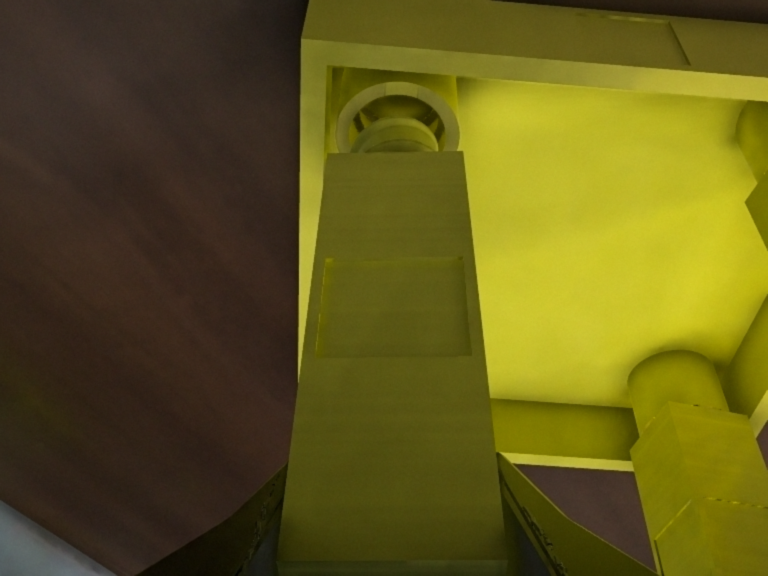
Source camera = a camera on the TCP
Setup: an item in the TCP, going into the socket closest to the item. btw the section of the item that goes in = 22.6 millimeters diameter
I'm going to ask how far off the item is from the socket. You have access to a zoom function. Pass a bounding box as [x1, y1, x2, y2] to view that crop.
[240, 0, 670, 430]
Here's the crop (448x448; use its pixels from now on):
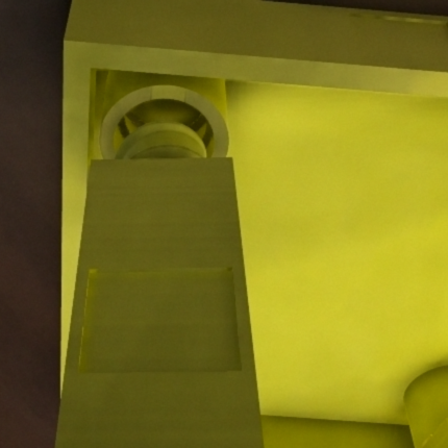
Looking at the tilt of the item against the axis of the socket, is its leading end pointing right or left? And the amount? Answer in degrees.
left, 1°
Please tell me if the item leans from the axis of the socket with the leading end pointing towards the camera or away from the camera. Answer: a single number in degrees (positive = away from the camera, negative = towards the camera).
2
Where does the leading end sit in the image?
(163, 155)
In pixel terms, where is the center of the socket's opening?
(163, 143)
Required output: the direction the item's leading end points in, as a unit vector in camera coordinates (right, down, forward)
[0.01, -0.65, 0.76]
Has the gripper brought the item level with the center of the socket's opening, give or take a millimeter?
no
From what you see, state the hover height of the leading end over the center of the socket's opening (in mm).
5 mm
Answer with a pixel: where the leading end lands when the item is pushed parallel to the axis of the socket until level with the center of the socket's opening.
(164, 144)
